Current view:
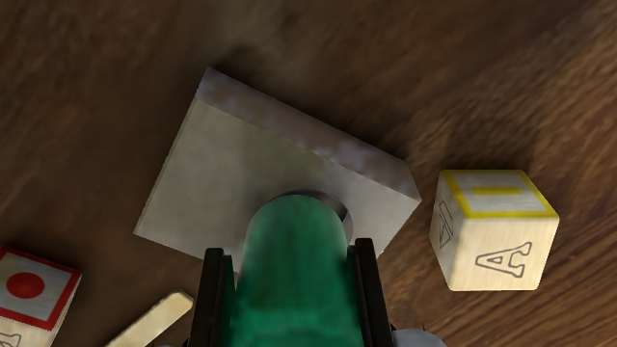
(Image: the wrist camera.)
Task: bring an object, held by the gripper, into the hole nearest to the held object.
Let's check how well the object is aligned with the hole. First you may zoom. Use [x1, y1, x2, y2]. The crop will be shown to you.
[150, 77, 420, 347]
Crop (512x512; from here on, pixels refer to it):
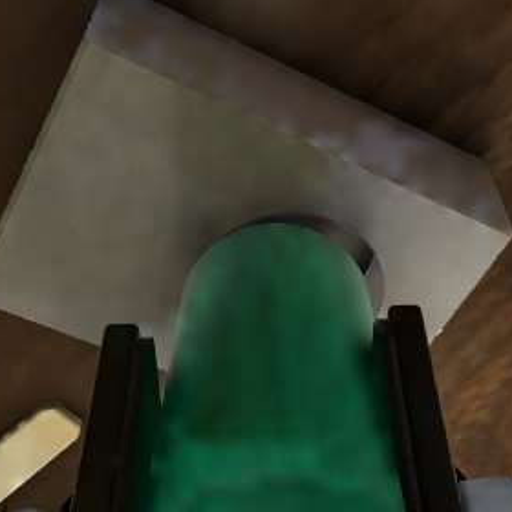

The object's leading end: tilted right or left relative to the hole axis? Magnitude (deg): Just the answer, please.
0 degrees

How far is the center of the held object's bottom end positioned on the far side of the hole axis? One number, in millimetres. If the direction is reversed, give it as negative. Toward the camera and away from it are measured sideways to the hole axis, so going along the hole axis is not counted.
-1.6

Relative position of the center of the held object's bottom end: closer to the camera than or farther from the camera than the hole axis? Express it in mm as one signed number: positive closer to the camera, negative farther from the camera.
+1.6

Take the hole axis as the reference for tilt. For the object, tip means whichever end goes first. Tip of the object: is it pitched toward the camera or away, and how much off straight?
Away, 9°

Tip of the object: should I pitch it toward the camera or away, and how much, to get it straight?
Toward, 9°
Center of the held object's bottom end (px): (275, 306)
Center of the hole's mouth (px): (291, 292)
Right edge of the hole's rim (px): (384, 288)
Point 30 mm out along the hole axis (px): (296, 425)
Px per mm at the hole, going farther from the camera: 4.9
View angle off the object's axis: 29 degrees
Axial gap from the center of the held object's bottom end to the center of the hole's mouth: 5.8 mm
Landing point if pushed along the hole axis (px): (275, 284)
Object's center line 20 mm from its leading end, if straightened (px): (277, 396)
